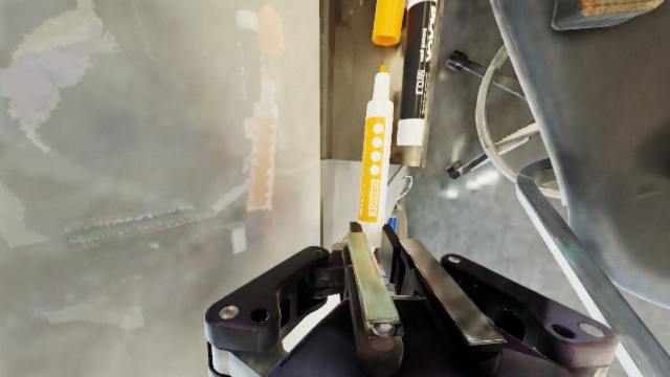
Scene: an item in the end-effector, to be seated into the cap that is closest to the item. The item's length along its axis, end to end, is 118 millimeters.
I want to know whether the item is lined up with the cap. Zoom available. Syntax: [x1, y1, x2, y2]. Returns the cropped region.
[320, 0, 450, 130]
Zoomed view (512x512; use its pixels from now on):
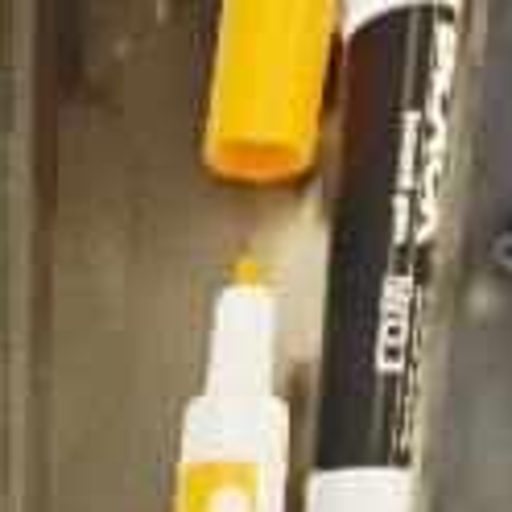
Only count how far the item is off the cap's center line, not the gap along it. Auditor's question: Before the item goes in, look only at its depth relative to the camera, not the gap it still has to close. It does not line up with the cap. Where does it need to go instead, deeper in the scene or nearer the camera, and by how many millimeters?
Deeper in the scene, 4.8 mm
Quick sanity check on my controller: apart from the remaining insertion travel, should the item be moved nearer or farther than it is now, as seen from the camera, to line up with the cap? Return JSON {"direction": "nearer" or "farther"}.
{"direction": "farther"}
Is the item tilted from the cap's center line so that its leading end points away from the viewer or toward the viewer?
away
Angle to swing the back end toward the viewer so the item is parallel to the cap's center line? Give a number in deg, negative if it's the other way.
-13
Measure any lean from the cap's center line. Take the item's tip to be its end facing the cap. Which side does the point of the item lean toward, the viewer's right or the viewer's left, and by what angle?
The viewer's left, 3°
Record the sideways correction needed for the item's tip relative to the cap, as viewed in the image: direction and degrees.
Right, 3°
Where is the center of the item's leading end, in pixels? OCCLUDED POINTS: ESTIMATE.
(249, 259)
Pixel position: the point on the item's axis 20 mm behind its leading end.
(239, 378)
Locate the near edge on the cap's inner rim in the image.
(259, 142)
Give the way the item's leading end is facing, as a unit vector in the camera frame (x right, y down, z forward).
[0.09, -1.00, 0.02]
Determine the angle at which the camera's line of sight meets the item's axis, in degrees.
62°
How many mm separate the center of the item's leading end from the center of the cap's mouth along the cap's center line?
16.6 mm
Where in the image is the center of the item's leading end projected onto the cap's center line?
(242, 267)
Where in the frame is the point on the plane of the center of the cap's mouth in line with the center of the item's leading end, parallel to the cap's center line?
(265, 148)
